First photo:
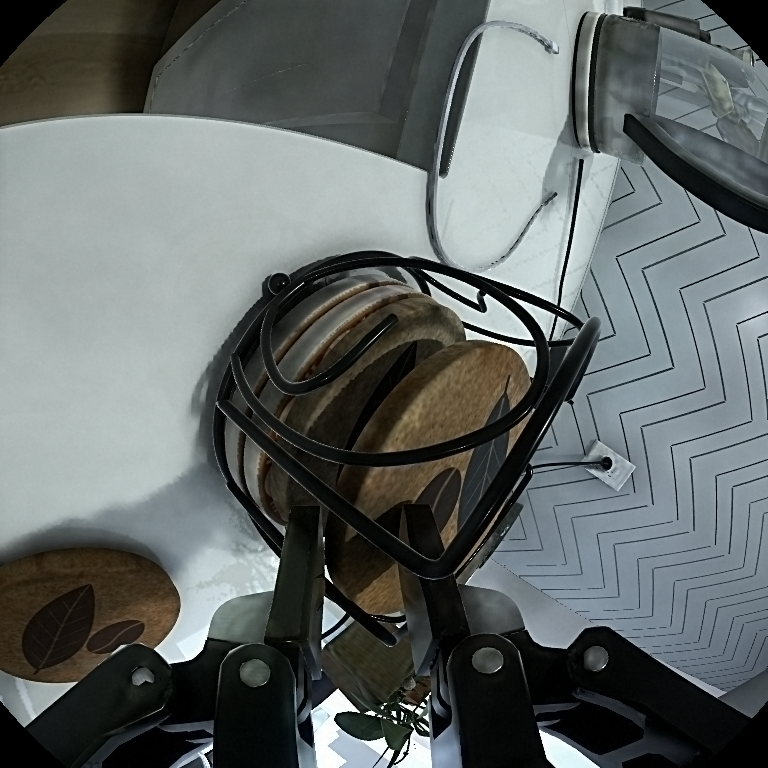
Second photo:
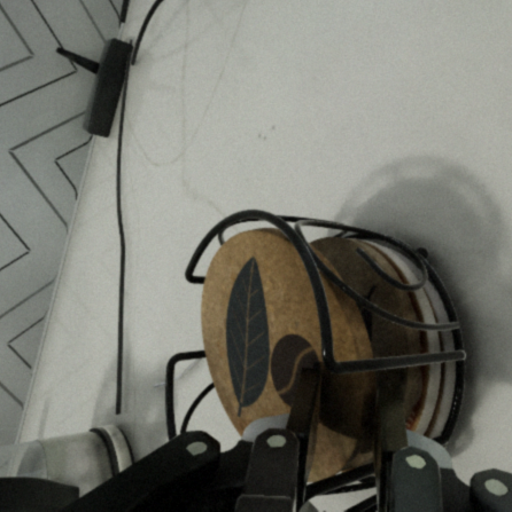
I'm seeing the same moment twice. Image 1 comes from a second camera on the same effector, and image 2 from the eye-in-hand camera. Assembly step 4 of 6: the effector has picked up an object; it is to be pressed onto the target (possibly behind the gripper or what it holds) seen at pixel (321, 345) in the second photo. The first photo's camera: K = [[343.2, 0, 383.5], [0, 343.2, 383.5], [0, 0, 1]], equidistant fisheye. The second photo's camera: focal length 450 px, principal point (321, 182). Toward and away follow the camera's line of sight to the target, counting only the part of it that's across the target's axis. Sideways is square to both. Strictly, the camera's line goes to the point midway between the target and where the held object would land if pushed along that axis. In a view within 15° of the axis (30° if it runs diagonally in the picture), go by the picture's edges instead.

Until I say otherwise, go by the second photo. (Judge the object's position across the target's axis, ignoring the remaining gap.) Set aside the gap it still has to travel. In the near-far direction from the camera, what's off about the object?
It's too near the camera.
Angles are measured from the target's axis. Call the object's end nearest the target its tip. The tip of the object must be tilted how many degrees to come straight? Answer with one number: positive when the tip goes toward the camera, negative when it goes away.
+2°
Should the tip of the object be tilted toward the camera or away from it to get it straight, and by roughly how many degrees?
Toward the camera, 2°
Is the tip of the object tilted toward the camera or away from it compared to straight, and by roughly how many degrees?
Away from the camera, 2°
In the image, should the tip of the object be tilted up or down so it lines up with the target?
down
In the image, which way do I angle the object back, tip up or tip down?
Tip down
